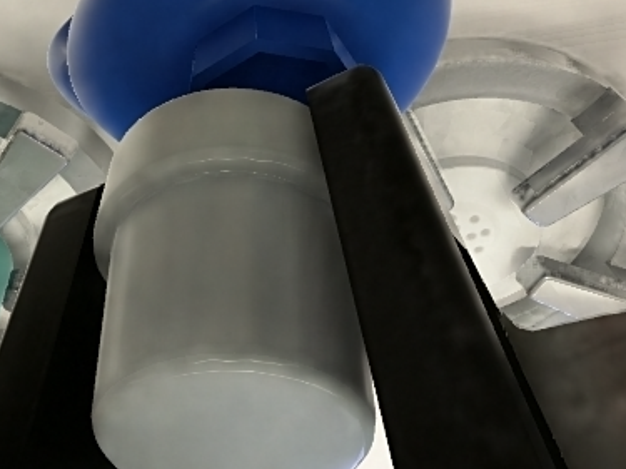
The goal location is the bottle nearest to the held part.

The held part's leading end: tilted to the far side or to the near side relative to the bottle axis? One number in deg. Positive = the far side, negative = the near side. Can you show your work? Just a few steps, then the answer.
If it were straight, the held part would be seen about 39° from end-on
It's seen about 45° from end-on
Its tail end leans 45 - 39 = 6° to the far side, so its leading end points to the near side
Answer: -6
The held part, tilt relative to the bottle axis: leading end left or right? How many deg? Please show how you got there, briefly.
Leading end at (234, 186)
20 mm back along its center line: (231, 390)
If it were straight, that would be at (234, 373)
The difference has a component of 4.4 px left
At about 14.06 px/mm, that's 4.4 / 14.06 = 0.3 mm
Its tail end leans asin(0.3 / 20) = 1° that way, so its leading end points right
Answer: Right, 1 degree
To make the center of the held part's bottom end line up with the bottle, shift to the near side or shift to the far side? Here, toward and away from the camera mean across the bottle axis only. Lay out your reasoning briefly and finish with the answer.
Leading end at (234, 186), bottle at (275, 123)
Gap along the axis ≈ 3.9 mm
Pushed straight on, it lands at (234, 162)
Its miss has a component of 37.4 px to the far side
Scale that way ≈ 7.95 px/mm
Offset = 37.4 / 7.95 = 4.7 mm
Answer: Near side
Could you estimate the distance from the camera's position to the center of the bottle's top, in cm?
6.3 cm
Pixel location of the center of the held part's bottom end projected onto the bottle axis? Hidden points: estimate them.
(278, 146)
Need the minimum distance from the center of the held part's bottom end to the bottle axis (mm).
6.6 mm
